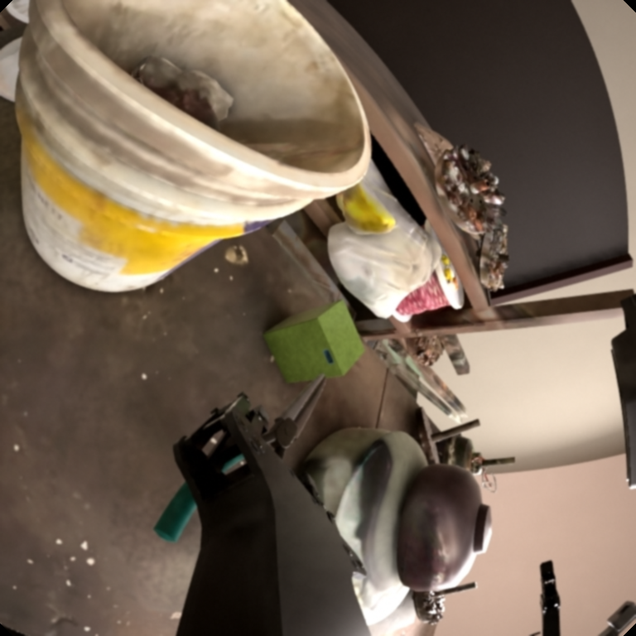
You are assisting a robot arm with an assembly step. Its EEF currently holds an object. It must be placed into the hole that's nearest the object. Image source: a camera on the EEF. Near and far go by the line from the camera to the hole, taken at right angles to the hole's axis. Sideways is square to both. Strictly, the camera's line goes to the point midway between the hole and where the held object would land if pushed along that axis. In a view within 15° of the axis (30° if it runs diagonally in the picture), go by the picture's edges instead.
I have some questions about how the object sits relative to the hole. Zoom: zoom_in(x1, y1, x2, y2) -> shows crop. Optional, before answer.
zoom_in(280, 310, 380, 410)
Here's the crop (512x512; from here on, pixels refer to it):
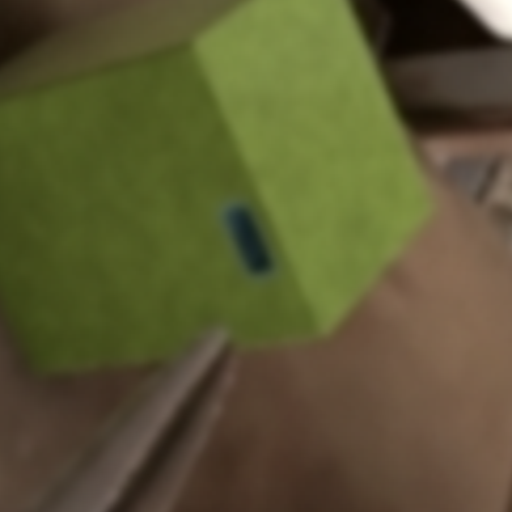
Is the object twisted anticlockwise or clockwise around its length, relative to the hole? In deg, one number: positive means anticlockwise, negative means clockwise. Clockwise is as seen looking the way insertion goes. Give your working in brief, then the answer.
Across its leading end, its midline runs from (216, 323) to (235, 353)
Matched to the hole, that would run from (219, 322) to (233, 354)
So it's rolled about 9° anticlockwise
Answer: +9
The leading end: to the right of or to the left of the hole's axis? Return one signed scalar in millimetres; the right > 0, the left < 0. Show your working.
Leading end at (226, 338), hole at (248, 240)
Gap along the axis ≈ 26.6 mm
Pushed straight in, it lands at (298, 263)
Its miss has a component of 51.1 px to the right
Scale that way ≈ 5.44 px/mm
Offset = 51.1 / 5.44 = 9.4 mm
Answer: +9.4
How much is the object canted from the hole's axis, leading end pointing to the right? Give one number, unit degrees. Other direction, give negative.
-5
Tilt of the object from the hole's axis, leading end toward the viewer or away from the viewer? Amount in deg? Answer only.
away, 14°
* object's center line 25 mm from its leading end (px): (177, 408)
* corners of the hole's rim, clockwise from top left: (220, 210), (246, 204), (276, 271), (250, 275)
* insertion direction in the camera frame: [0.51, -0.37, 0.78]
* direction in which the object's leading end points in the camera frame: [0.32, -0.27, 0.91]
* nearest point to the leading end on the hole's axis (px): (173, 313)
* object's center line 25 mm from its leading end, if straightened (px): (147, 419)
